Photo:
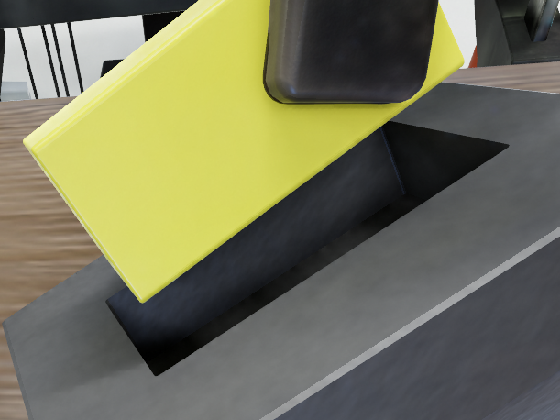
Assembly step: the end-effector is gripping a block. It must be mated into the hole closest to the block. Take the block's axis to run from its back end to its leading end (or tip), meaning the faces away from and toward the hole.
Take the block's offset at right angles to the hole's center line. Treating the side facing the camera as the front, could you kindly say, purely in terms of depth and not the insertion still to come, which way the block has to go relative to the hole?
Toward the front
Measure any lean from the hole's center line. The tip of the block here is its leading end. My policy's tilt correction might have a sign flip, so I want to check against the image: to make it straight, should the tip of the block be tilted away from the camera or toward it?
The tip should be tilted away from the camera.
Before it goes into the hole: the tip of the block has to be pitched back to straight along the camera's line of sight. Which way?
Away from the lens
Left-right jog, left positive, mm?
1.8 mm
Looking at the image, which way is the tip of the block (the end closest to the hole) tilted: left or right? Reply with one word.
right
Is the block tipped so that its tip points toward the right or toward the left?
Its tip points toward the right.
